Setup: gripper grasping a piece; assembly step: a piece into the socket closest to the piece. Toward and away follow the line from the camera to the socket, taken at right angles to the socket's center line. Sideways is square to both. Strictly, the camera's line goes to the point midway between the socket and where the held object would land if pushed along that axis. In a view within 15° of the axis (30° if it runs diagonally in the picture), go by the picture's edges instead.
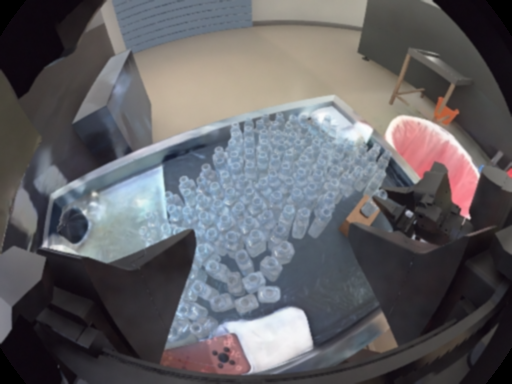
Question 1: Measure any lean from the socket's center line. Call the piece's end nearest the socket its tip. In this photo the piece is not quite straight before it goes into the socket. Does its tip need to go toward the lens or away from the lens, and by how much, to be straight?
Toward the lens, 16°
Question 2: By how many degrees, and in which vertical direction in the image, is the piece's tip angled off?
3° up
